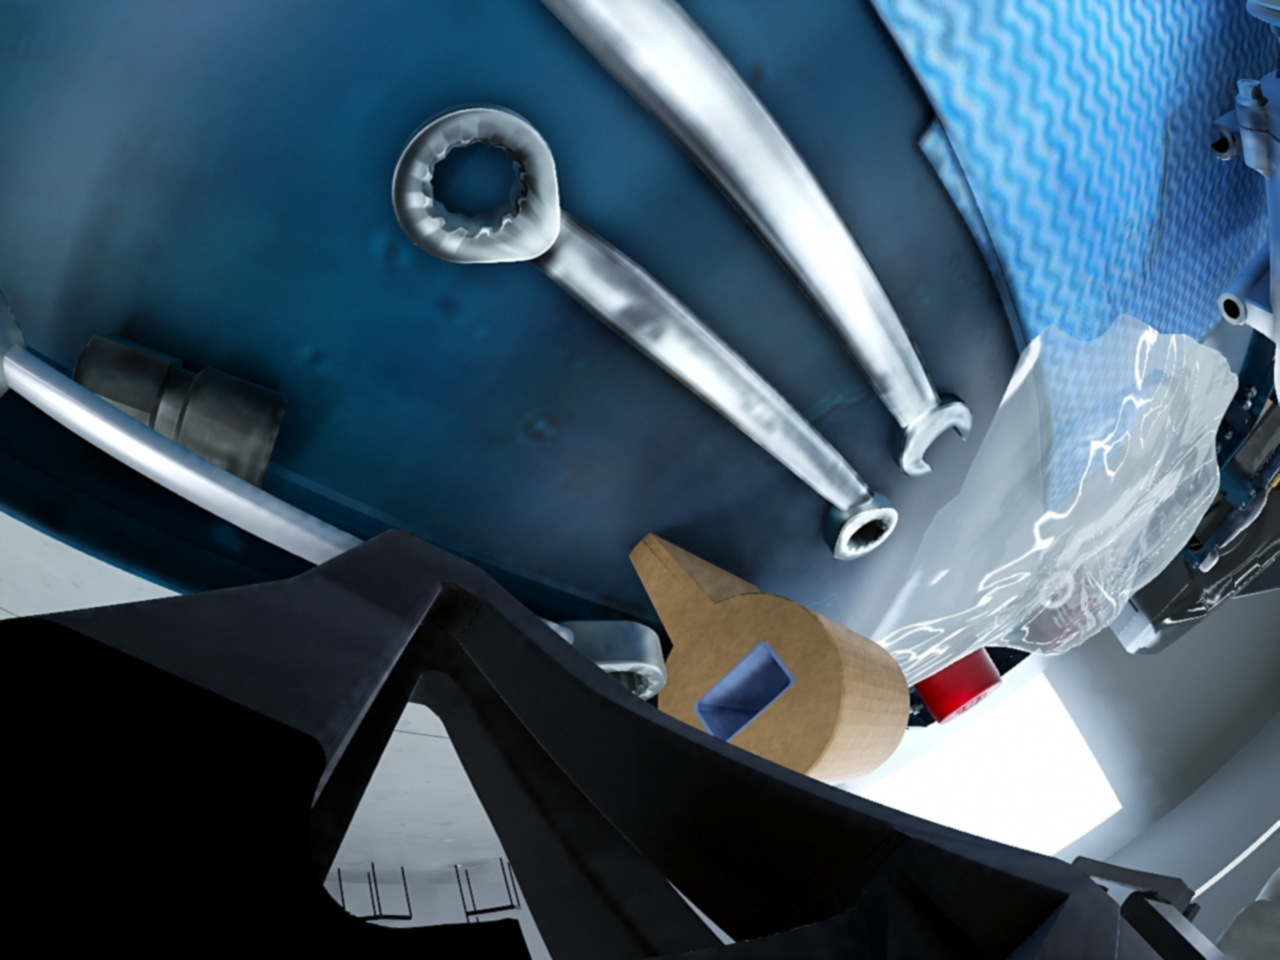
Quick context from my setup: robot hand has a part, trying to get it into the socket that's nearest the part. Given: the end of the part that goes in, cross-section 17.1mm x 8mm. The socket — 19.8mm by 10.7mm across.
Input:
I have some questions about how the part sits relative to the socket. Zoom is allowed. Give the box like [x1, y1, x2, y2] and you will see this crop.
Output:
[610, 550, 930, 870]
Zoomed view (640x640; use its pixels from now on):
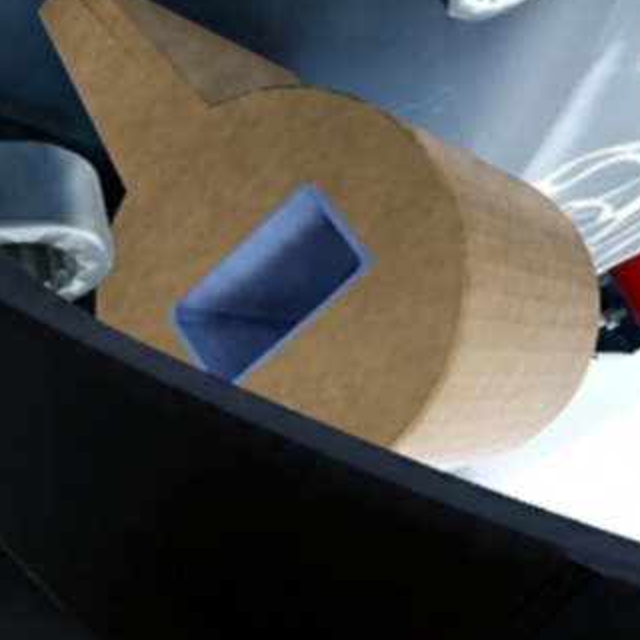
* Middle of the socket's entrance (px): [263, 289]
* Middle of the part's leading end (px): [76, 257]
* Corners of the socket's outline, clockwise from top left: [170, 311], [304, 185], [364, 264], [220, 391]
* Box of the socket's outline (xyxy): [170, 185, 364, 391]
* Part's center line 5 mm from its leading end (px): [33, 243]
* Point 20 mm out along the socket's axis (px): [147, 269]
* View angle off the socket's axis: 30 degrees
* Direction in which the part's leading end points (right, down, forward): [0.72, 0.44, 0.54]

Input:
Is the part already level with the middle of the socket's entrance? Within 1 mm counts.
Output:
No
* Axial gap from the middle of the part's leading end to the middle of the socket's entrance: 24 mm
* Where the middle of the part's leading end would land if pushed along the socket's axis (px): [224, 284]
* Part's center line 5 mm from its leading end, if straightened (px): [38, 249]

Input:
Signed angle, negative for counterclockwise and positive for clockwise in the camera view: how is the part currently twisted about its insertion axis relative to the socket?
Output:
14°

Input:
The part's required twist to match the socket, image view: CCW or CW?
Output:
CCW

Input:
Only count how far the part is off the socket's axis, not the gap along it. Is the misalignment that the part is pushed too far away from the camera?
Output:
Yes

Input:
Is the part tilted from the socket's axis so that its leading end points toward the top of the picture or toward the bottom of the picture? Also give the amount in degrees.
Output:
Down, 4 degrees

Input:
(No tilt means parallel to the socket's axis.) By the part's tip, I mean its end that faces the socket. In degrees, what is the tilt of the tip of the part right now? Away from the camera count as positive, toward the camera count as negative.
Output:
-8°

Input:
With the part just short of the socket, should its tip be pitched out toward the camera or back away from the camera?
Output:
Back away from the camera
